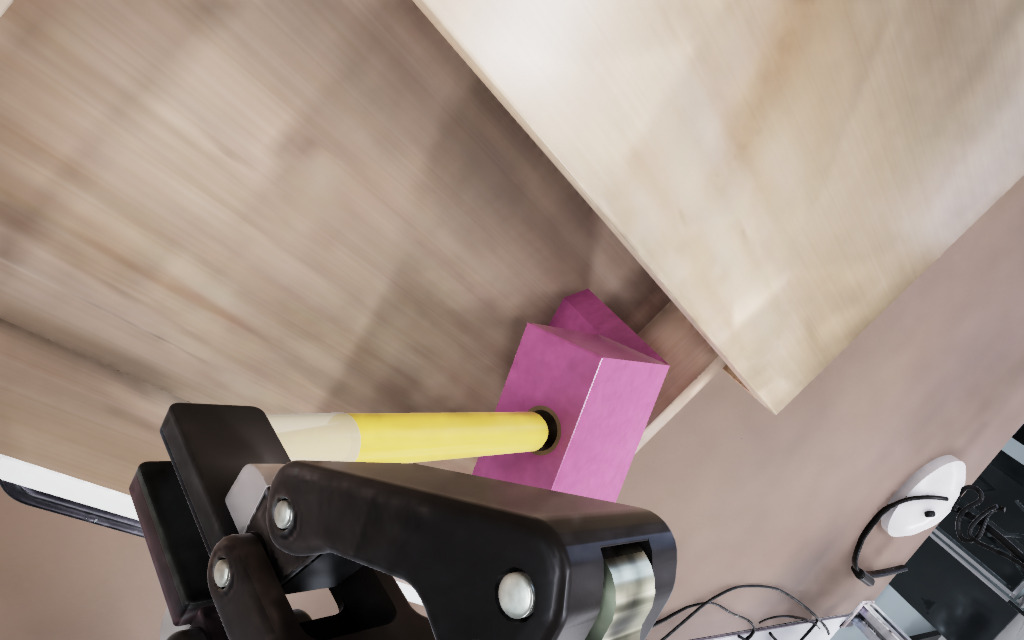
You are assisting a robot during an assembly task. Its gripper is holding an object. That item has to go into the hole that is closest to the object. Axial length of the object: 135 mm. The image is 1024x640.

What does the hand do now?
It's lined up and straight, so push it straight in.
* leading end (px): (535, 431)
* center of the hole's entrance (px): (540, 430)
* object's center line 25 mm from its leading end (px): (496, 434)
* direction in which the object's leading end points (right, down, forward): [0.58, 0.09, 0.81]
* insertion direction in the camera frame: [0.59, 0.10, 0.80]
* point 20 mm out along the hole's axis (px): (509, 431)
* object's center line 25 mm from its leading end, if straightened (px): (495, 433)
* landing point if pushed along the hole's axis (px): (541, 431)
